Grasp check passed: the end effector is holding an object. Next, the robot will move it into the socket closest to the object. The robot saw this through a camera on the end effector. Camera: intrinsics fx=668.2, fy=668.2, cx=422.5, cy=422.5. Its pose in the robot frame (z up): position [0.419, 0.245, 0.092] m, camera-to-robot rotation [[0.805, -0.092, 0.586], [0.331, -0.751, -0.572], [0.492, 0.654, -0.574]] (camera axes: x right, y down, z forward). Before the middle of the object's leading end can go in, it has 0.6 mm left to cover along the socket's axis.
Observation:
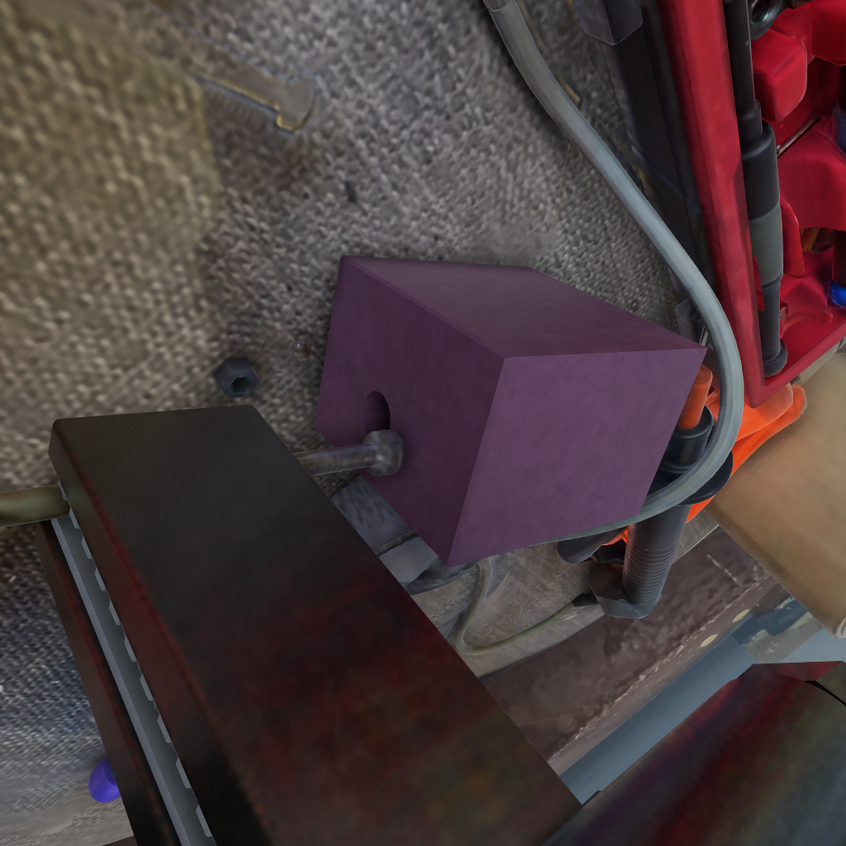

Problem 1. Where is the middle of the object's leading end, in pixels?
[393, 451]
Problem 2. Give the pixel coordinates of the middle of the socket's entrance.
[376, 417]
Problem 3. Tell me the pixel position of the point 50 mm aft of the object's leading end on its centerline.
[44, 503]
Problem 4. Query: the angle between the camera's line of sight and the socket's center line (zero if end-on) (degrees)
58°
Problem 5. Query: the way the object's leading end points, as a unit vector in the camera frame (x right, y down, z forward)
[0.71, -0.08, 0.70]
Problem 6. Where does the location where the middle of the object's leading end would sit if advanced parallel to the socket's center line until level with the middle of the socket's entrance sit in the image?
[396, 450]
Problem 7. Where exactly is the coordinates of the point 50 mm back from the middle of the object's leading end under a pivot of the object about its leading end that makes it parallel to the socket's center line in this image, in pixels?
[31, 502]
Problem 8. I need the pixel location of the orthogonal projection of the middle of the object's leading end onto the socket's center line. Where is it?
[373, 418]
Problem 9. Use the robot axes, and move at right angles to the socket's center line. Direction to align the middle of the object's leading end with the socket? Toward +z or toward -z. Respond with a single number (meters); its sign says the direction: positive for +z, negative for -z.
-0.008
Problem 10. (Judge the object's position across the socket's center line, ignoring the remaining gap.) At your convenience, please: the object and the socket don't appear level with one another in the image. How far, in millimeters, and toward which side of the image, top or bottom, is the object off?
Toward the bottom, 6 mm
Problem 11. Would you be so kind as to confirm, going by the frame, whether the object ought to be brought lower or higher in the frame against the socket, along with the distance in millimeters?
Higher, 6 mm
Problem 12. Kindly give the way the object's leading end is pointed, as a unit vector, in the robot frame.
[0.99, -0.10, -0.10]
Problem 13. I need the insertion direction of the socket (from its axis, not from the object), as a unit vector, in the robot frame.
[1.00, 0.00, 0.00]
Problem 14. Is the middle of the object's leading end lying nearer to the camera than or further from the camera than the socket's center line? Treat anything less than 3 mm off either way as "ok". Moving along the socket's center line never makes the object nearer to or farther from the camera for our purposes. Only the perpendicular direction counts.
nearer
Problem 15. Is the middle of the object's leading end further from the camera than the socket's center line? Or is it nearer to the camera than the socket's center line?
nearer
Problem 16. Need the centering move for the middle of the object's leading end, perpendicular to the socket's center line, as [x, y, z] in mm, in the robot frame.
[0.0, 0.5, -7.5]
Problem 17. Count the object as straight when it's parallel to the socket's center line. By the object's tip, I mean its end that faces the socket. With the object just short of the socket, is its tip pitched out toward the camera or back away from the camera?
Back away from the camera
